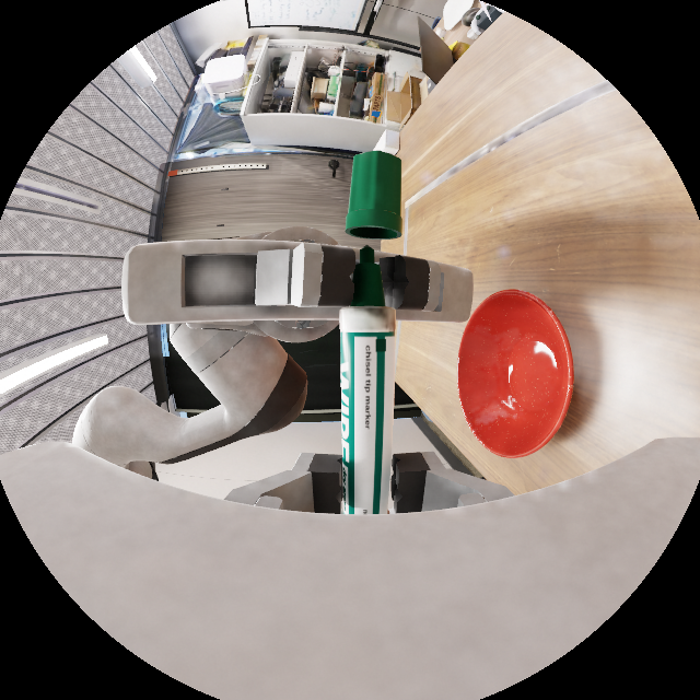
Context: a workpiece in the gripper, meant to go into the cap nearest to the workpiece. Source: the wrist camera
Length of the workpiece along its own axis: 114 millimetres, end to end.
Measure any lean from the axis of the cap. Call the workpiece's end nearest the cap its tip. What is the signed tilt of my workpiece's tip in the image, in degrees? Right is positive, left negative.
-4.3°

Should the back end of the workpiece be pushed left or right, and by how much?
Left, 4.3°

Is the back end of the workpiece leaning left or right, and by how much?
Right, 4.3°

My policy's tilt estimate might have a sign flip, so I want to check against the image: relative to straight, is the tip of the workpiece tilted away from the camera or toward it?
The tip is tilted away from the camera.

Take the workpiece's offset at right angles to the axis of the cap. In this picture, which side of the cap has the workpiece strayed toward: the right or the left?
It has strayed toward the left.

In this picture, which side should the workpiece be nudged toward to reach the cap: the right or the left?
It should be nudged toward the right.

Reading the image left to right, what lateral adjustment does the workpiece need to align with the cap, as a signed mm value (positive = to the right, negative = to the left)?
+2 mm
